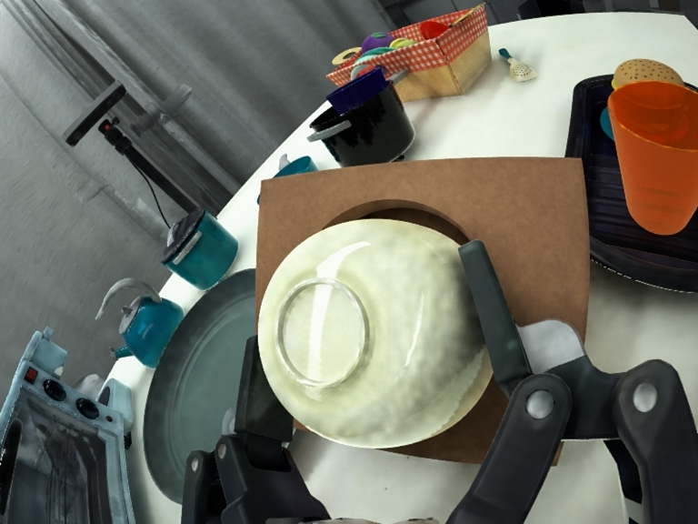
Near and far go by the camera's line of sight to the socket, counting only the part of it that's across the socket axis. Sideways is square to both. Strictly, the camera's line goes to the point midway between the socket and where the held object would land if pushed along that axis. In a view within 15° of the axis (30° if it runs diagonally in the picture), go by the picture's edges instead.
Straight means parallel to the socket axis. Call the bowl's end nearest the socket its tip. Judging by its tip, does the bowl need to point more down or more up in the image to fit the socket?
up

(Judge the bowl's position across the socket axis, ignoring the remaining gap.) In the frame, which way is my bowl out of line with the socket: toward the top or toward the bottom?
bottom

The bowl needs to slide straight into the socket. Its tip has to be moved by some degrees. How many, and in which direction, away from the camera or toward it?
3 degrees, away from the camera.

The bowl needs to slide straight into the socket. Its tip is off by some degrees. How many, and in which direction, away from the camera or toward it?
3 degrees, toward the camera.
